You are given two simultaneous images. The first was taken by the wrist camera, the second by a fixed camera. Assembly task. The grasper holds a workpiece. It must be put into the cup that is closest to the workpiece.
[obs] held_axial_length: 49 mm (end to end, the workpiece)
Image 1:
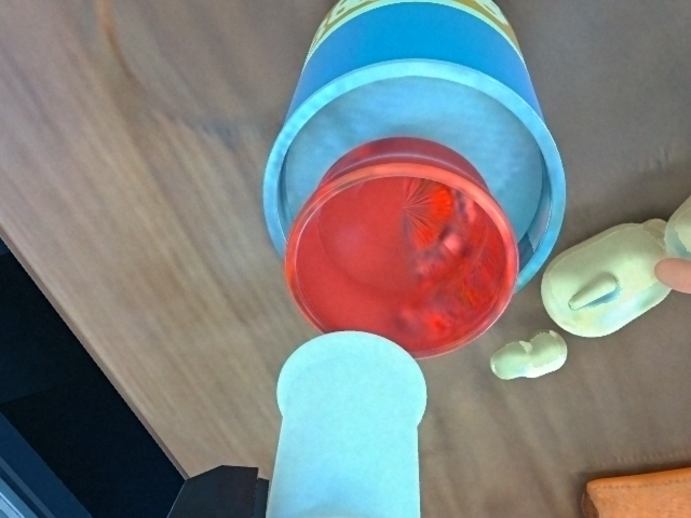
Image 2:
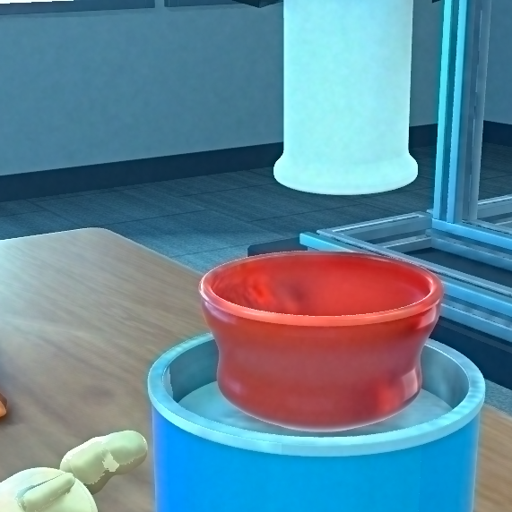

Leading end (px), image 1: [351, 391]
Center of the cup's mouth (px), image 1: [400, 272]
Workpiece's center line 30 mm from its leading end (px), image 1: [344, 504]
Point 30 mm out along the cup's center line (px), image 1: [397, 369]
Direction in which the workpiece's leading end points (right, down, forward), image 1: [0.05, -0.48, 0.88]
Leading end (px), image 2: [345, 175]
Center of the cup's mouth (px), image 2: [319, 280]
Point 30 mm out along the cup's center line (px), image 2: [322, 126]
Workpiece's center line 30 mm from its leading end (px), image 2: [347, 25]
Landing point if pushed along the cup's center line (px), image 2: [343, 255]
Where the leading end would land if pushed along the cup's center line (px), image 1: [357, 337]
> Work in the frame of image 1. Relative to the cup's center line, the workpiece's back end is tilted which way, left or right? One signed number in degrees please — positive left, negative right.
-1
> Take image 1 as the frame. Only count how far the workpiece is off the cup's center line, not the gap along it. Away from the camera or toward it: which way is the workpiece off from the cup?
away
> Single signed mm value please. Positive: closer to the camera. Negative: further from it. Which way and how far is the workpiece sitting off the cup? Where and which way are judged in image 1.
-18
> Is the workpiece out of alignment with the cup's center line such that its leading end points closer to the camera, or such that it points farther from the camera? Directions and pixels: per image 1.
Farther
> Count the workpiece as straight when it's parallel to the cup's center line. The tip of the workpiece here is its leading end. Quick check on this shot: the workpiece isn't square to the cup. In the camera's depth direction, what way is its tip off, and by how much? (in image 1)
Away from the camera, 4°
